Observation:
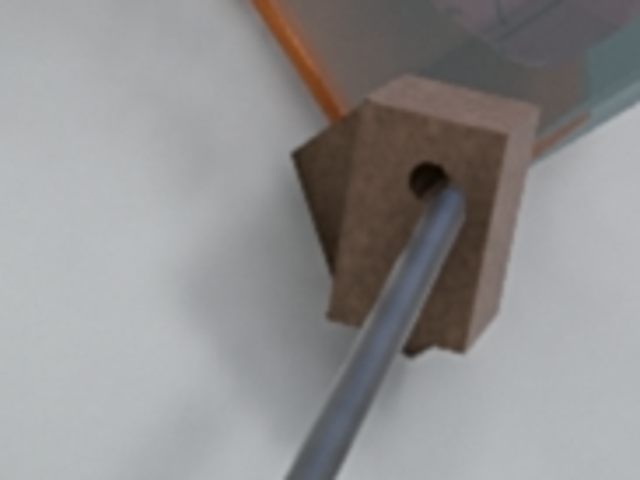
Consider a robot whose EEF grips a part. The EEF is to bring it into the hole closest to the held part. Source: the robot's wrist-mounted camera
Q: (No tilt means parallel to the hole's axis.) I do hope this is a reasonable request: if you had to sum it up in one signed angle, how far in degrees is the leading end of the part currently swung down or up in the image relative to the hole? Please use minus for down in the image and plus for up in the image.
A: +15°
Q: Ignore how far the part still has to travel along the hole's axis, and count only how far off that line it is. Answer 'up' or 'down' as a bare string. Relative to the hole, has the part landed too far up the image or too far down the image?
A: down
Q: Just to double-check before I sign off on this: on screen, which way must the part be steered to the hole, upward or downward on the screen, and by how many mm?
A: Upward, 1.0 mm
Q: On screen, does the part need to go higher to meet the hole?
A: Yes
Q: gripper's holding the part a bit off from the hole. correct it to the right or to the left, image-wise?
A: to the left
